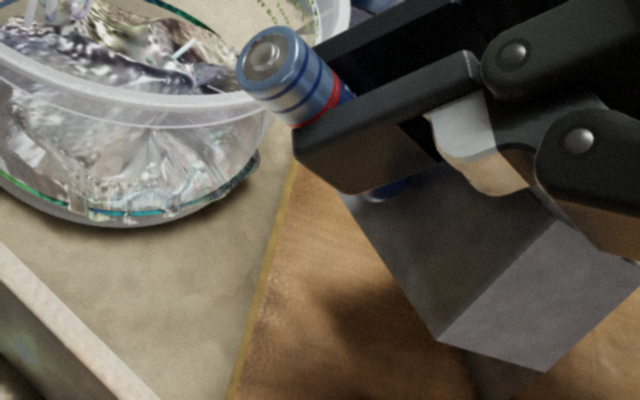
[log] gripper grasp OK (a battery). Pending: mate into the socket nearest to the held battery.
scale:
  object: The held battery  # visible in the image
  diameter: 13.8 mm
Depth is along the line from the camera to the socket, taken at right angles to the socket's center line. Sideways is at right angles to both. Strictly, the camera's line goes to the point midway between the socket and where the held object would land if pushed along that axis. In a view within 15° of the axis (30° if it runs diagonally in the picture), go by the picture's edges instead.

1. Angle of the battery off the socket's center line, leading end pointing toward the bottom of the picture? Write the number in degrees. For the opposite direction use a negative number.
9
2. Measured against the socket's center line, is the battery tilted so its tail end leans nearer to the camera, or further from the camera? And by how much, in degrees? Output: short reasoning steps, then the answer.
If it were straight, the battery would be seen about 44° from end-on
It's seen about 37° from end-on
Its tail end leans 44 - 37 = 7° nearer to the camera, so its leading end points further from the camera
So: Nearer, 7°
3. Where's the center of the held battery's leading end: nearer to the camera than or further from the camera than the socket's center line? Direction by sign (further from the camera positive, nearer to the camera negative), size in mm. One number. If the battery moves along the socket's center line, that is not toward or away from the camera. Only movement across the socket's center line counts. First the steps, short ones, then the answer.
Leading end at (387, 172), socket at (382, 171)
Gap along the axis ≈ 2.5 mm
Pushed straight in, it lands at (394, 176)
Its miss has a component of 13.1 px nearer to the camera
Scale that way ≈ 3.11 px/mm
Offset = 13.1 / 3.11 = 4.2 mm
So: -4.2
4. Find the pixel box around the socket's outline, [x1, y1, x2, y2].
[357, 141, 407, 202]
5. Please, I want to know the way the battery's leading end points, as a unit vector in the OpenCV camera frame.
[0.51, 0.38, 0.77]
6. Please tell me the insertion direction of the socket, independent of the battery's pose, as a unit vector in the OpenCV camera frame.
[0.68, 0.30, 0.67]
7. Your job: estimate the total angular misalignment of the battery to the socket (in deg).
12°
